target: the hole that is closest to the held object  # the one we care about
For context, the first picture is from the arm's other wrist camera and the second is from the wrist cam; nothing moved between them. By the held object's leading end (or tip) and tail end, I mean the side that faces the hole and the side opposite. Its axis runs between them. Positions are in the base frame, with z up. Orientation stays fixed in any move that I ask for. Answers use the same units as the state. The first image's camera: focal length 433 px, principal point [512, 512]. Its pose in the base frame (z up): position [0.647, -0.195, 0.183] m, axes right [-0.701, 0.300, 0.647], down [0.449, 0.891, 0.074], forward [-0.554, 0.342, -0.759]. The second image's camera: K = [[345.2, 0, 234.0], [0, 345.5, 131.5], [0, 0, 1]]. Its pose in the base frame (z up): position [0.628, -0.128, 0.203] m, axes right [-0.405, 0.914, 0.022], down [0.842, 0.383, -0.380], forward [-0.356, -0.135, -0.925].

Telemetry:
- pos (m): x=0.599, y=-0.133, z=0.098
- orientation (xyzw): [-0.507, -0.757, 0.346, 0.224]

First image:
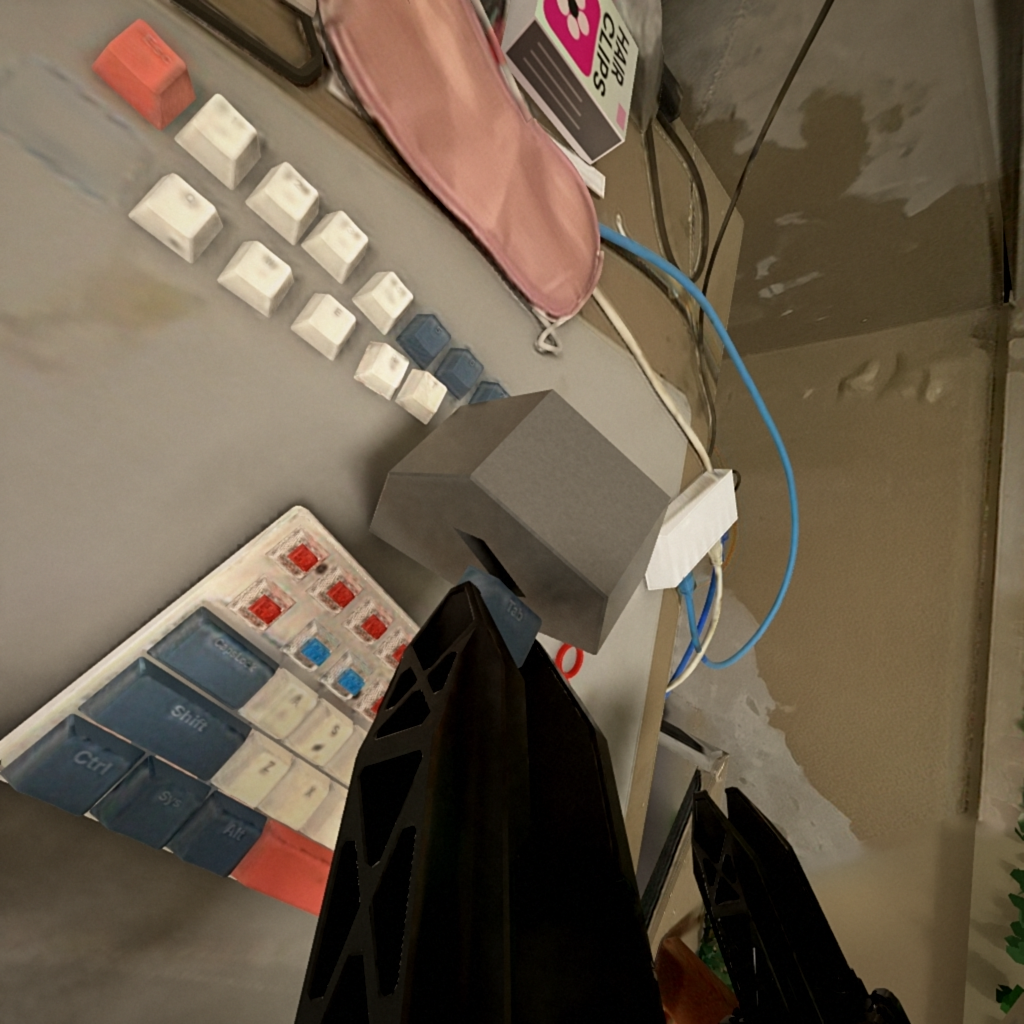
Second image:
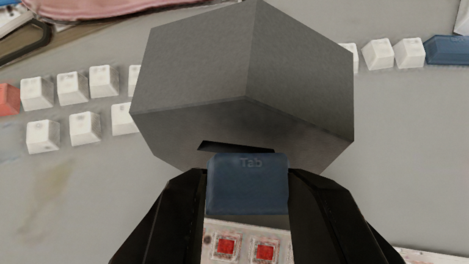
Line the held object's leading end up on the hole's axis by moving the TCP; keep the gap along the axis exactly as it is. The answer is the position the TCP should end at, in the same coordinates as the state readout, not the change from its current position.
x=0.600, y=-0.137, z=0.089
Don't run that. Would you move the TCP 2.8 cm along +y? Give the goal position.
x=0.599, y=-0.105, z=0.098
